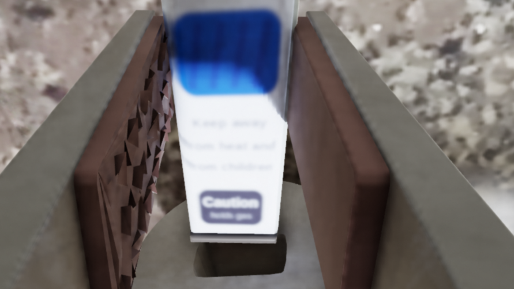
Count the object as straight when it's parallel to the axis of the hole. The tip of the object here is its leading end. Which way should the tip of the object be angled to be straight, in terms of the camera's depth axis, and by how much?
Toward the camera, 3°
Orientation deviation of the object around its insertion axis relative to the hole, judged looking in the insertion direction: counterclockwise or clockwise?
counterclockwise
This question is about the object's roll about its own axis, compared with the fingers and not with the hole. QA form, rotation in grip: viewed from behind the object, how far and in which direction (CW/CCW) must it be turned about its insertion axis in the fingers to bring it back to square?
2° CCW
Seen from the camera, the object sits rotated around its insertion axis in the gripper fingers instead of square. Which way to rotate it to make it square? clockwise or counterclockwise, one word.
counterclockwise
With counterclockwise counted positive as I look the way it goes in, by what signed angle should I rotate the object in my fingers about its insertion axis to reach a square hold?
2°
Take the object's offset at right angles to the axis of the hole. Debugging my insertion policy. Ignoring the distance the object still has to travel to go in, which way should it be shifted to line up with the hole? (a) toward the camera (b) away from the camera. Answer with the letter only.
a
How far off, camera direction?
5 mm too far from the camera.
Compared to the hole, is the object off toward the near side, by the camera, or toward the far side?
Toward the far side, 5 mm.
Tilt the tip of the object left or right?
Right
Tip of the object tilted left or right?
Left
